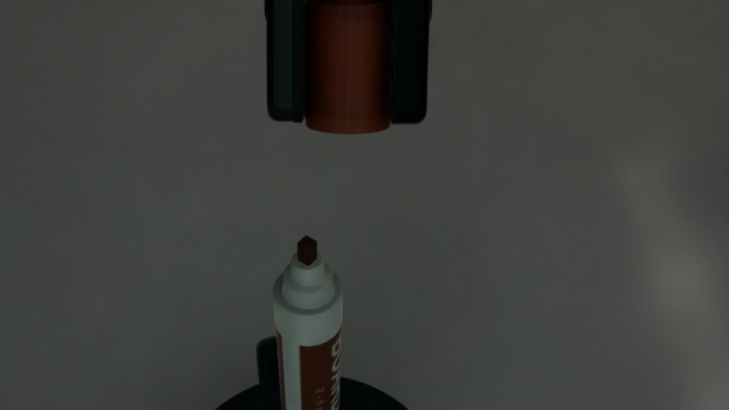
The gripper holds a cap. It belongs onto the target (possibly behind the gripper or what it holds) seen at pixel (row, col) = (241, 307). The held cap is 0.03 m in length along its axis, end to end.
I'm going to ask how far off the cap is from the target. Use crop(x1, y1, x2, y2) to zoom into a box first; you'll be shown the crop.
crop(210, 0, 530, 320)
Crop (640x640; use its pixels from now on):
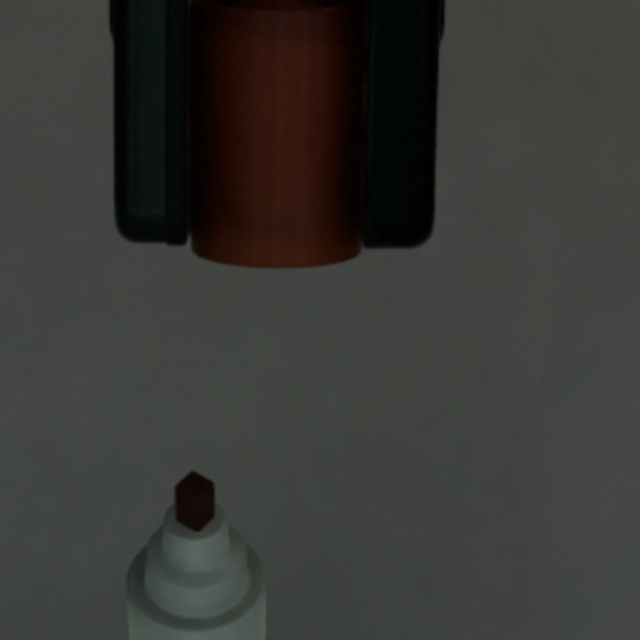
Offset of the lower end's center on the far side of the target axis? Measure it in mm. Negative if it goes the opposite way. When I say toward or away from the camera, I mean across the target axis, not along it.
0.2
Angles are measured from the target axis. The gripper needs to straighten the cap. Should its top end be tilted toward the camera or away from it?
toward
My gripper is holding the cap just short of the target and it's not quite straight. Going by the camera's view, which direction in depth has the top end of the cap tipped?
Away from the camera
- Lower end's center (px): (276,251)
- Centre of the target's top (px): (194,483)
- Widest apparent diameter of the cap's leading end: 171 px
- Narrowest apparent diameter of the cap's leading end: 35 px
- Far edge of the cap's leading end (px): (274,234)
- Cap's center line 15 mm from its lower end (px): (277,108)
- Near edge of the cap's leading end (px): (278,269)
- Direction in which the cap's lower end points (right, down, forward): [-0.01, 0.96, 0.29]
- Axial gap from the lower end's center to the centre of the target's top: 34.8 mm
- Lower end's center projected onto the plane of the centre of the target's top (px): (270,482)
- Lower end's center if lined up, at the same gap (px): (190,251)
